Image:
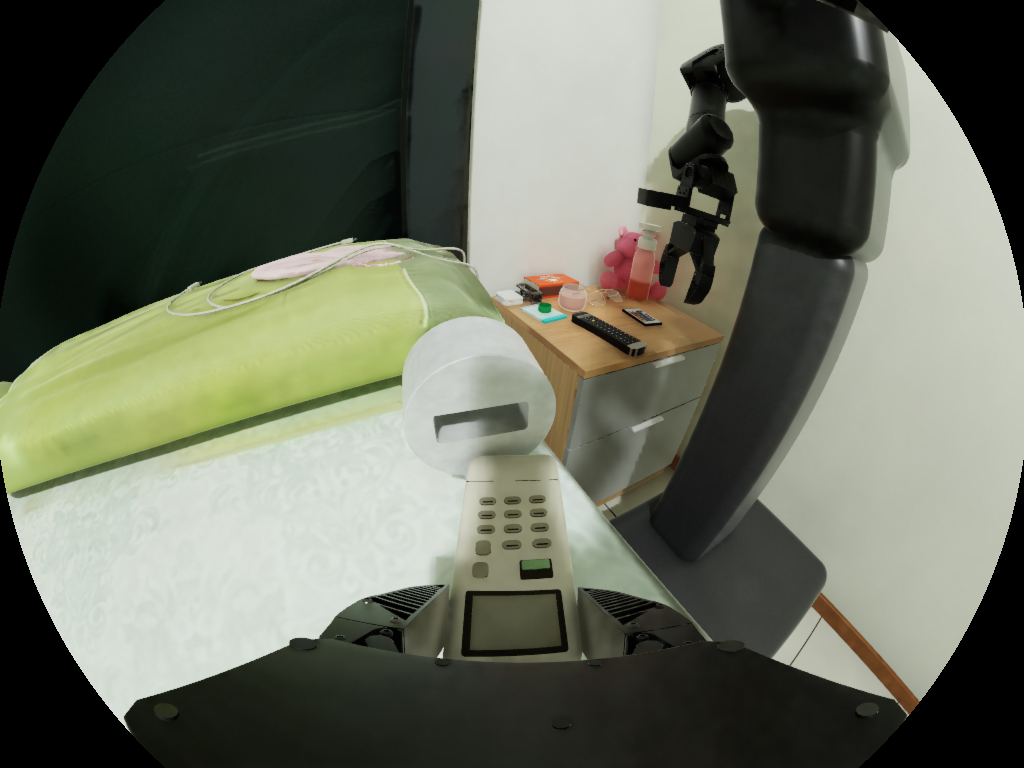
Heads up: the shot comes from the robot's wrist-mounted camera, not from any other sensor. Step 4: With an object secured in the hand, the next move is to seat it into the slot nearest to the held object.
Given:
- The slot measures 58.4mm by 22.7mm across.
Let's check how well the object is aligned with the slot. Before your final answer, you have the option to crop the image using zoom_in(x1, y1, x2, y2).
zoom_in(310, 320, 740, 750)
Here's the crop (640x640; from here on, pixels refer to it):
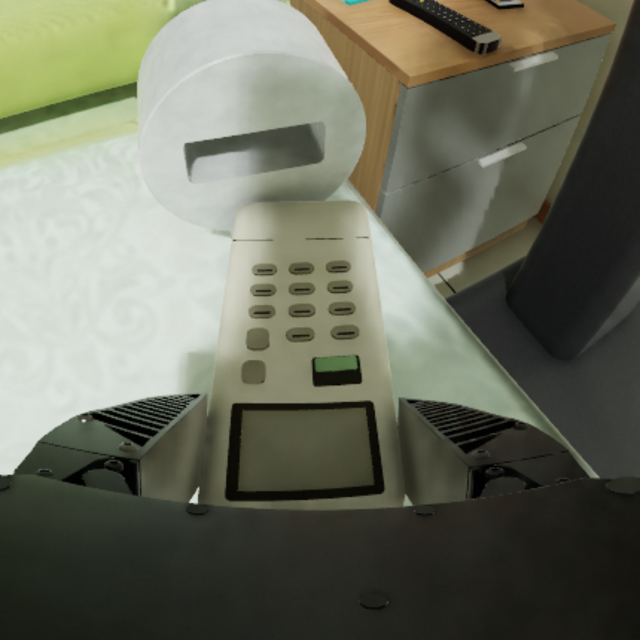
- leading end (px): (301, 216)
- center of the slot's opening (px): (256, 153)
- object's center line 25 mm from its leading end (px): (301, 255)
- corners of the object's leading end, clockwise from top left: (244, 200), (357, 196), (355, 230), (248, 234)
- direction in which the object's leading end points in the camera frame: [0.00, -0.45, 0.89]
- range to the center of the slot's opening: 21.7 cm
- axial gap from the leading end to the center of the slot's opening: 7.4 mm
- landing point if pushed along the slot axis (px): (297, 204)
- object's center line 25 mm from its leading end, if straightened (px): (317, 259)
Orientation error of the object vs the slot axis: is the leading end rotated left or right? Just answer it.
right
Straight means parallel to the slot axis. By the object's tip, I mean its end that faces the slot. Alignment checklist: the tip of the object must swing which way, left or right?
left
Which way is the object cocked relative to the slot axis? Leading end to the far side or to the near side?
far side
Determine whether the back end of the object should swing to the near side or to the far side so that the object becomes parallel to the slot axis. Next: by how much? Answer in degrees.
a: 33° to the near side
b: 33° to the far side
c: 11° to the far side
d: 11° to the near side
c
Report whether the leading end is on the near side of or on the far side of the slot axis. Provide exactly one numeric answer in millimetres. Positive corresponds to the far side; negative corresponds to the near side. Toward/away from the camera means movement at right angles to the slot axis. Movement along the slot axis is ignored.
37.8
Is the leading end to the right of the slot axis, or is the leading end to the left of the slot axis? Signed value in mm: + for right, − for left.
9.6
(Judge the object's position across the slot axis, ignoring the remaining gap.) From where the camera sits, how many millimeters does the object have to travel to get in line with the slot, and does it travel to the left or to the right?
9.6 mm, to the left
